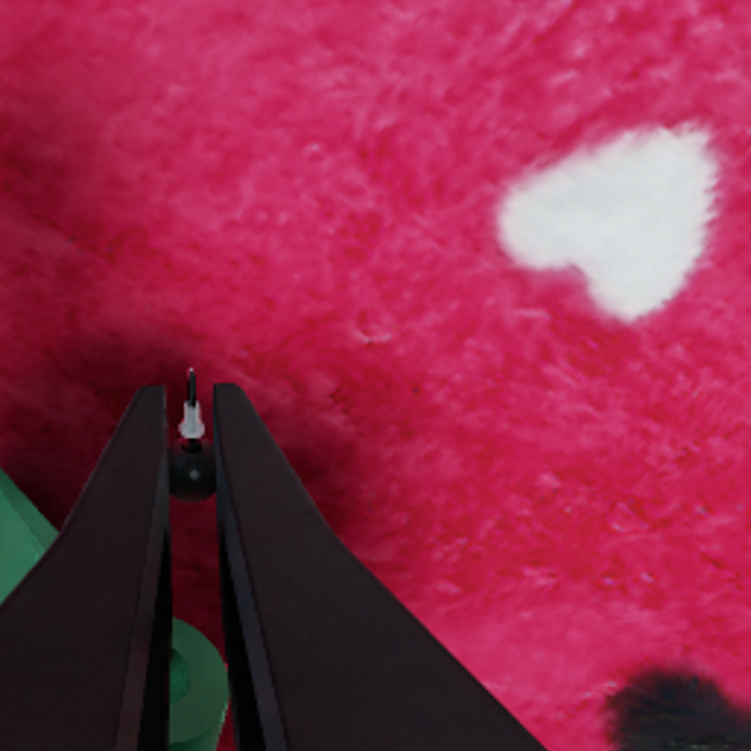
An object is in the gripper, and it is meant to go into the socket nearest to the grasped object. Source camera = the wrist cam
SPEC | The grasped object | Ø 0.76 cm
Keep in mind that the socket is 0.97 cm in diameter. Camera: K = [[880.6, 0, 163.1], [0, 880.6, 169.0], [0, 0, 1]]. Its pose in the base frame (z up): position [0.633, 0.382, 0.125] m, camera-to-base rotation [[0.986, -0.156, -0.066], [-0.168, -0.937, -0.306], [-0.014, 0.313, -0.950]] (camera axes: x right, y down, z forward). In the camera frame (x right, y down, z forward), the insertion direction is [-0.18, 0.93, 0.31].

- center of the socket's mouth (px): (155, 672)
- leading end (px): (192, 494)
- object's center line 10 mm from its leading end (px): (191, 426)
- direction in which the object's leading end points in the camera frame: [0.01, 0.93, 0.36]
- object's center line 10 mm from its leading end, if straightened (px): (207, 424)
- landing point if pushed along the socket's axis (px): (151, 670)
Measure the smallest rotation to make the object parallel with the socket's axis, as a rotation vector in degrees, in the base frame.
[-3, 1, -11]
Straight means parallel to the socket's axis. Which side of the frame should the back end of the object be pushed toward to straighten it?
Right
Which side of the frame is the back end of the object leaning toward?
Left
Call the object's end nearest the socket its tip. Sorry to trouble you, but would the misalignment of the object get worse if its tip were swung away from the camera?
Yes
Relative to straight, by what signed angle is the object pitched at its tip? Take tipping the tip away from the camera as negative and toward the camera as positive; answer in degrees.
-5°
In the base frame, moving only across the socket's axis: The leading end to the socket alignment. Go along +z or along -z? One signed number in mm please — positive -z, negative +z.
0
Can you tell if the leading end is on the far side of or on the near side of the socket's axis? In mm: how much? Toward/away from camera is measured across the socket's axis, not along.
0 mm
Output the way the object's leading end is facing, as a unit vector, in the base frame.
[-0.16, -0.99, -0.05]
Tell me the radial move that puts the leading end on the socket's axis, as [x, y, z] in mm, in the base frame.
[0.4, -0.2, 0.3]
